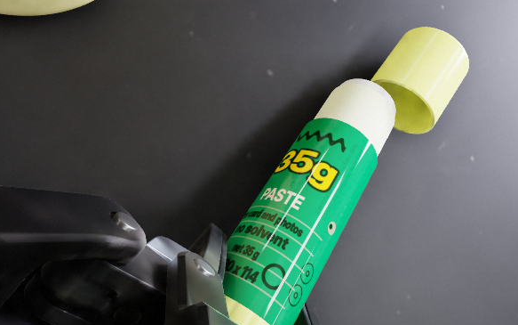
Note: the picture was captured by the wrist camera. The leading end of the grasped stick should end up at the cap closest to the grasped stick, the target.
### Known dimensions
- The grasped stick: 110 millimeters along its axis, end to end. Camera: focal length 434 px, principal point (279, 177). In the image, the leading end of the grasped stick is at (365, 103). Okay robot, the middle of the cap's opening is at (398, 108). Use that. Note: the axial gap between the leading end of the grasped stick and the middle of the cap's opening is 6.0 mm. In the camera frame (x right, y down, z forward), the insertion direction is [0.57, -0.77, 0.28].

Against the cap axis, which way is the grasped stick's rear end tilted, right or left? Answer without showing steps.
Right
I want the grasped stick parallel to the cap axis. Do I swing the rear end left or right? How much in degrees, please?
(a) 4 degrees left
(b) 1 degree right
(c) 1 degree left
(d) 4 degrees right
a
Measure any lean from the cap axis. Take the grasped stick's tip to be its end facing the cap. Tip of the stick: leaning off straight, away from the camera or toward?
Away
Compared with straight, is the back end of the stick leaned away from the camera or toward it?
Toward the camera
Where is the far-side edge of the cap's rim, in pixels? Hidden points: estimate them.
(386, 122)
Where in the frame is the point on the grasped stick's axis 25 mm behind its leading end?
(339, 148)
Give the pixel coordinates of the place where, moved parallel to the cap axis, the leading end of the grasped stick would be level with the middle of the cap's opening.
(373, 92)
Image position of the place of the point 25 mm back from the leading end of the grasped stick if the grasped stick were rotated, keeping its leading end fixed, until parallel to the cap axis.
(331, 151)
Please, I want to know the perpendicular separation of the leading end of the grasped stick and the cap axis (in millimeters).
11.4
